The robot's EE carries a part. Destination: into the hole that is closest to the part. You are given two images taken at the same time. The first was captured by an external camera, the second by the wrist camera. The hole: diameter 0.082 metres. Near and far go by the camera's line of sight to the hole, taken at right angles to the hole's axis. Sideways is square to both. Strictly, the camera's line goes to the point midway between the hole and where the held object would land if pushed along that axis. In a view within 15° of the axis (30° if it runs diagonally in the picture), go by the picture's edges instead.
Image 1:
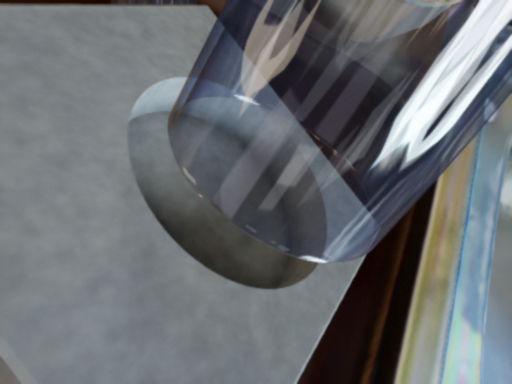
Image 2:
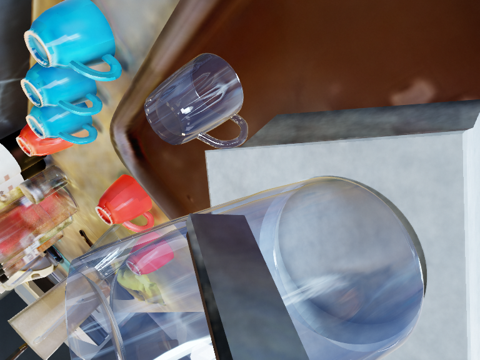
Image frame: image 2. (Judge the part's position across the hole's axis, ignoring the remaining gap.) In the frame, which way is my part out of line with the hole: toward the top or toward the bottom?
top
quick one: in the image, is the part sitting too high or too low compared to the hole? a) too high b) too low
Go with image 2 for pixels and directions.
a
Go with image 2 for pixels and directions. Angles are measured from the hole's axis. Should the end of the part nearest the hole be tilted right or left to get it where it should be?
left
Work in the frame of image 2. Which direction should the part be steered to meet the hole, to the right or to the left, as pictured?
It should be steered to the left.
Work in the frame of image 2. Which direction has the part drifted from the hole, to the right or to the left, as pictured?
It has drifted to the right.
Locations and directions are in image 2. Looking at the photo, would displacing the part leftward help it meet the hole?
Yes
